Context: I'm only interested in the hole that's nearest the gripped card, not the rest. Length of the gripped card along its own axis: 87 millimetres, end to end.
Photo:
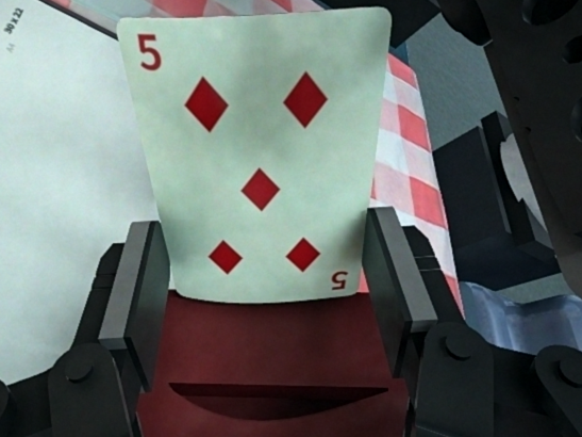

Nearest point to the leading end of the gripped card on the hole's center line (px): (277,399)
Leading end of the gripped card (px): (266,298)
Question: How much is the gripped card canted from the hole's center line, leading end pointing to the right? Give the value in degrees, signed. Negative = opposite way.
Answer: 2
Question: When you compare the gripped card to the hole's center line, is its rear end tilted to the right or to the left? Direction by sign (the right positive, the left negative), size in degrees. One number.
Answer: -2
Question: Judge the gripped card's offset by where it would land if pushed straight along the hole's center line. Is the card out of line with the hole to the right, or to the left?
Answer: left
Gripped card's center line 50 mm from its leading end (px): (259,164)
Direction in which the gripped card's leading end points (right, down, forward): [0.04, 0.81, 0.59]
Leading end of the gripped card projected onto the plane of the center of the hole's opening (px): (266,303)
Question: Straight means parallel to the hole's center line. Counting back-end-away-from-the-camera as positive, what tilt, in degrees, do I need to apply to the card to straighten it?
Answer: -15 degrees
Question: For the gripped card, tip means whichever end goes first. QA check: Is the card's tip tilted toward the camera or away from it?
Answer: The tip is tilted 15° toward the camera.
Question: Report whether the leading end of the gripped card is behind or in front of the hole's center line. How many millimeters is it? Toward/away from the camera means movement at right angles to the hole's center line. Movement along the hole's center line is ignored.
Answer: Behind, 29 mm
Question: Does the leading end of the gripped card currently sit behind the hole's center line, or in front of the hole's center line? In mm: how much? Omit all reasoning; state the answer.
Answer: Behind, 29 mm
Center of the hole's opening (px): (277,402)
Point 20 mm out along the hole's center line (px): (277,382)
